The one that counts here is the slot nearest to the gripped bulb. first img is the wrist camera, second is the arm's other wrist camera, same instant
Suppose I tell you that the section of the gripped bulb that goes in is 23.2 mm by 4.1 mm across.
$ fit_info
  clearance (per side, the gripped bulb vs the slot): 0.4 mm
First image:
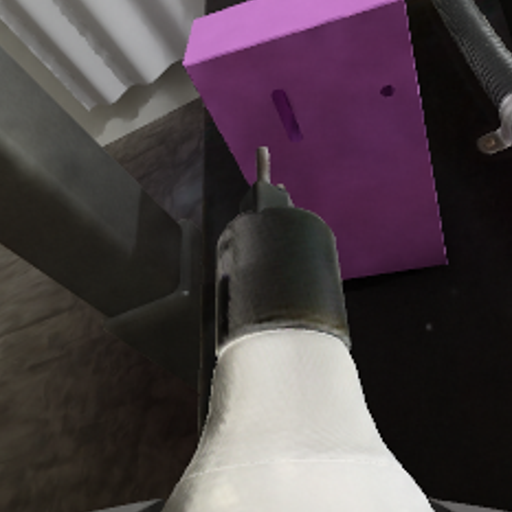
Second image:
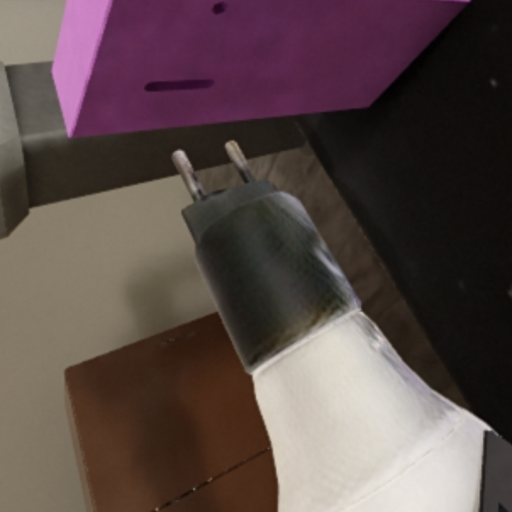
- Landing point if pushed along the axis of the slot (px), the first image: [272, 128]
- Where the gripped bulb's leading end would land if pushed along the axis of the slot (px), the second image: [184, 96]
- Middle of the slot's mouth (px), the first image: [287, 117]
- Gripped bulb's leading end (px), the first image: [271, 169]
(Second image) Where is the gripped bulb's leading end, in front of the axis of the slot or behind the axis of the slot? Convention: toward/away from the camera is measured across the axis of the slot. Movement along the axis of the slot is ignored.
Behind
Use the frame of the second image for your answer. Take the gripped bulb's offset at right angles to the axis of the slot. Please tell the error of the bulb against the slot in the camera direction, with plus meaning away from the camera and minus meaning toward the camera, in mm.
+7.2 mm
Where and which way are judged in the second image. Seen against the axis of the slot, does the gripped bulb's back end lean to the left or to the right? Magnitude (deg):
Right, 5 degrees
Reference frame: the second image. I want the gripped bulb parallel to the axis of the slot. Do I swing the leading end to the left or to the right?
Right
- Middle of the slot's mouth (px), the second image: [180, 85]
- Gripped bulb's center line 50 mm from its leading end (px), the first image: [281, 308]
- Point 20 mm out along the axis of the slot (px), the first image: [286, 157]
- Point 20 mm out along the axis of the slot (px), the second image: [201, 138]
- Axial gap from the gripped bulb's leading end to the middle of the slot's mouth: 19.8 mm
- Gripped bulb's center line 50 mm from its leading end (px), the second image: [281, 297]
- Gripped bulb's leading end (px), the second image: [204, 147]
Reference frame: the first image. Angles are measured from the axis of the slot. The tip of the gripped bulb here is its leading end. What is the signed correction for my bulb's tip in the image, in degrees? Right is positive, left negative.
5°
